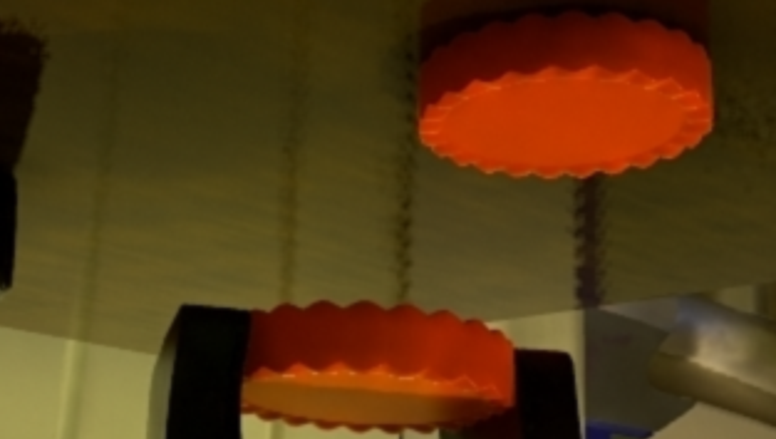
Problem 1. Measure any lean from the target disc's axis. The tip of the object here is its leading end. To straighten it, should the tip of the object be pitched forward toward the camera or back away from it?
The tip should be pitched forward toward the camera.

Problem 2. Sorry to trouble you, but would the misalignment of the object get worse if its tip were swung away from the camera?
Yes

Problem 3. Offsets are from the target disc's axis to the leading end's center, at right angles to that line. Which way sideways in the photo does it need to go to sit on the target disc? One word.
right

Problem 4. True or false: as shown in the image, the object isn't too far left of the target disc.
False
